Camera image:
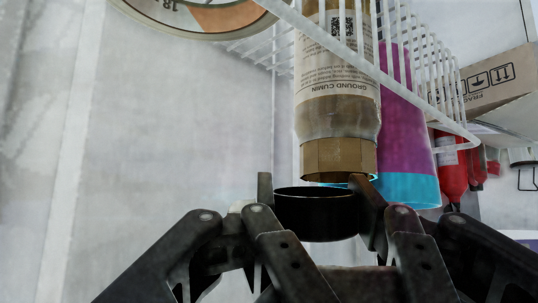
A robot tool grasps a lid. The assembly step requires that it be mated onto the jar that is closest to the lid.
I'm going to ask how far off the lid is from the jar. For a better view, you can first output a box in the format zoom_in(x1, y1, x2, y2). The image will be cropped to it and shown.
zoom_in(170, 70, 390, 290)
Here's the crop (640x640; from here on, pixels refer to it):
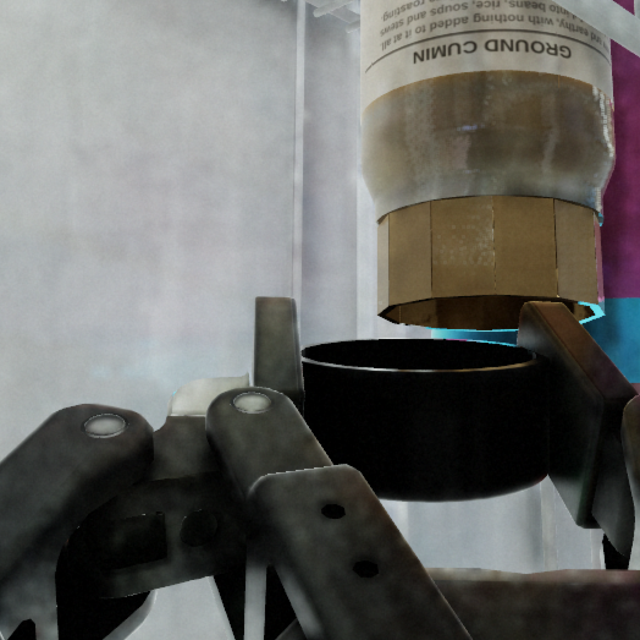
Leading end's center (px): [416, 352]
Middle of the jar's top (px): [490, 316]
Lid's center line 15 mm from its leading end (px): [416, 441]
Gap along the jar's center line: 6.6 mm
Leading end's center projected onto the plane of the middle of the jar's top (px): [415, 313]
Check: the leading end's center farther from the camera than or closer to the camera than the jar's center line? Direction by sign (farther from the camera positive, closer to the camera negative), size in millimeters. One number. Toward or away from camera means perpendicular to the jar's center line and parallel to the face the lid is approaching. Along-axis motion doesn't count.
-2.8
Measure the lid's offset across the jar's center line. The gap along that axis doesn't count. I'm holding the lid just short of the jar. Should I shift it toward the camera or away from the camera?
I should shift it away from the camera.
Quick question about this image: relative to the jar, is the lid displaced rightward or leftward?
It's displaced leftward.
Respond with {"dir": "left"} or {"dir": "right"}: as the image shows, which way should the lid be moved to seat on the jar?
{"dir": "right"}
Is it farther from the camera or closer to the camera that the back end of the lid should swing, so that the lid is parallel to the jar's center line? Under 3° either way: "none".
Closer
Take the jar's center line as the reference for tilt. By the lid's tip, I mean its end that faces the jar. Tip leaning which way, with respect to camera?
Toward the camera.
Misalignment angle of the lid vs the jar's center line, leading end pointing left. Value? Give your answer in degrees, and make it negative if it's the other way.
-1
